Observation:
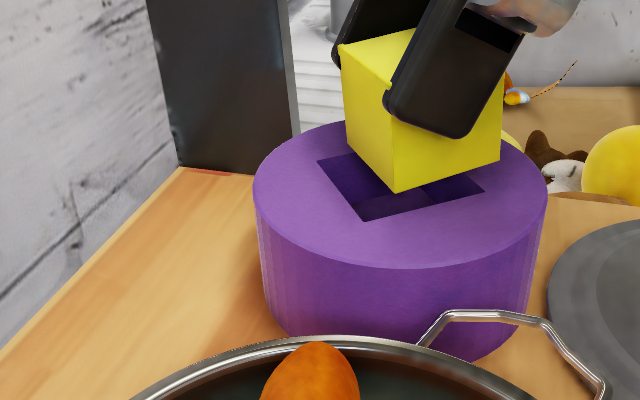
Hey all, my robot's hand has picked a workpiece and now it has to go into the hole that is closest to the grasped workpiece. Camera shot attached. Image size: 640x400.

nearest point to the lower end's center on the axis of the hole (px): (396, 155)
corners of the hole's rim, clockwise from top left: (315, 160), (422, 137), (486, 191), (363, 222)
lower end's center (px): (419, 151)

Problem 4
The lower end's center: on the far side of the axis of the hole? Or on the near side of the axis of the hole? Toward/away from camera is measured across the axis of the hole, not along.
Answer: far side

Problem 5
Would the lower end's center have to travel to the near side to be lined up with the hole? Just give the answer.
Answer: yes

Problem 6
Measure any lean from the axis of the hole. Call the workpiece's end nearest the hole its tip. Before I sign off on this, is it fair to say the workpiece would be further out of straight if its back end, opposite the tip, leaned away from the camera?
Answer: No

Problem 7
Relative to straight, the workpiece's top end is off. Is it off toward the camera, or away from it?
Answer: toward

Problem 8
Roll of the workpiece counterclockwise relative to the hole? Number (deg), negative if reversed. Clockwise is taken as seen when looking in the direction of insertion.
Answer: 1
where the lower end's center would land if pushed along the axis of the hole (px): (418, 171)

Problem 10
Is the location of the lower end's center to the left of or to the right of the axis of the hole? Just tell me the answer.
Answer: right
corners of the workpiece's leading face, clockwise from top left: (347, 143), (441, 115), (500, 160), (394, 194)
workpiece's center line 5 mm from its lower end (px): (419, 134)

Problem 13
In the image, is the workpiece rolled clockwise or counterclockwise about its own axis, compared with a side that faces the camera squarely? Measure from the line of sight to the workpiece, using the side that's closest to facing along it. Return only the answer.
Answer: counterclockwise
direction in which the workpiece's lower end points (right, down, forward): [0.12, 0.81, 0.57]

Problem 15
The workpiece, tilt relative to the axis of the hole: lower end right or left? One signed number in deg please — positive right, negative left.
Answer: 4

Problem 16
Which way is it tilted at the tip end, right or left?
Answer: right
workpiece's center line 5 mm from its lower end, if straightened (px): (420, 134)
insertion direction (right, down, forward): [0.04, 0.84, 0.54]
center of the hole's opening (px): (396, 175)
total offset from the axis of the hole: 0.0065 m
